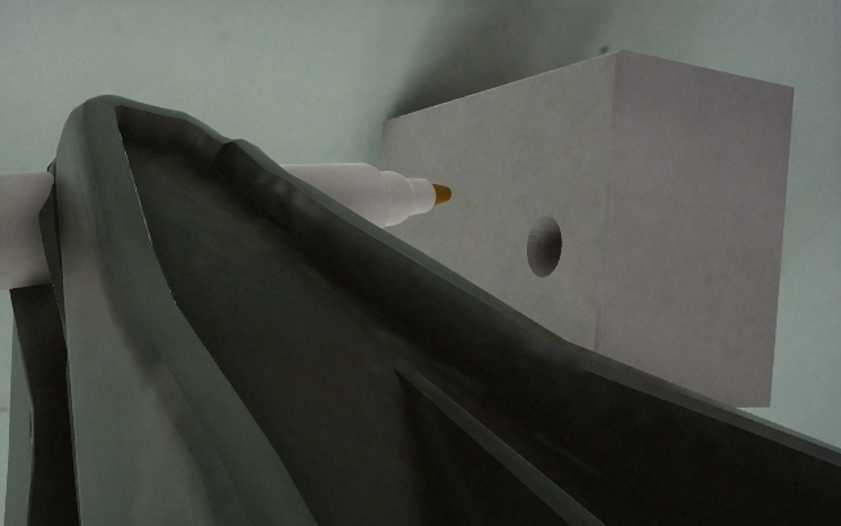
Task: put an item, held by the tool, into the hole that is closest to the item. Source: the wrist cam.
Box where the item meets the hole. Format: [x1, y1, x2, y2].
[200, 0, 620, 420]
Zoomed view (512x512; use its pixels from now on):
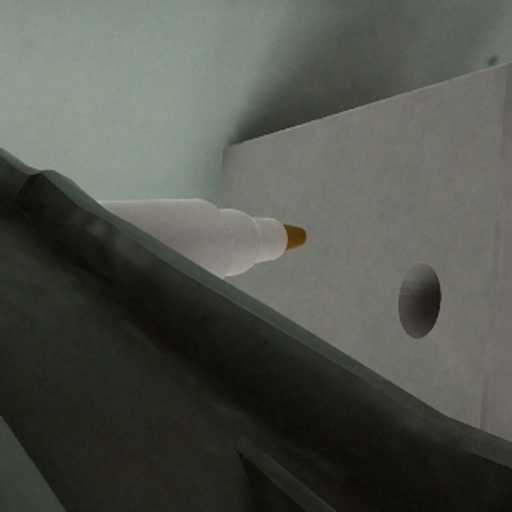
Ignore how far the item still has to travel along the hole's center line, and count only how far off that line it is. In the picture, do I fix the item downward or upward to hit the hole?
Fix it downward in the picture.
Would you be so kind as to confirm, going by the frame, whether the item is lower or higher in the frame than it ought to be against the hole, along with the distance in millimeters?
Higher, 6 mm
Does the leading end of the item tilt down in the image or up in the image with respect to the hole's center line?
up
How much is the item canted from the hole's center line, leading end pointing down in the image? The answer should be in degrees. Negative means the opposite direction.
-7
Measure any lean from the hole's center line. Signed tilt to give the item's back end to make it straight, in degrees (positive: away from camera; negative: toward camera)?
+28°
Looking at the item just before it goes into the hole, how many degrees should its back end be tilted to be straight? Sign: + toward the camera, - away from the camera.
-28°
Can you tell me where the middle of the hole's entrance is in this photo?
(419, 300)
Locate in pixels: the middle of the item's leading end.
(300, 236)
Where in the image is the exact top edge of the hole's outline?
(423, 263)
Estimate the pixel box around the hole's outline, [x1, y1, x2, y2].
[398, 263, 441, 338]
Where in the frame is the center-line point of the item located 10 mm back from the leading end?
(244, 241)
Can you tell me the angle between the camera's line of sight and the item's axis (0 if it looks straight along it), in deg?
35
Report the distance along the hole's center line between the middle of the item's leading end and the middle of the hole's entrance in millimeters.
17 mm
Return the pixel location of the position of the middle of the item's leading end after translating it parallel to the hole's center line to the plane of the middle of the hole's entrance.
(426, 251)
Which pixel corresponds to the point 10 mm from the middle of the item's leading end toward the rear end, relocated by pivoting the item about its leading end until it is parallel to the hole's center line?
(217, 226)
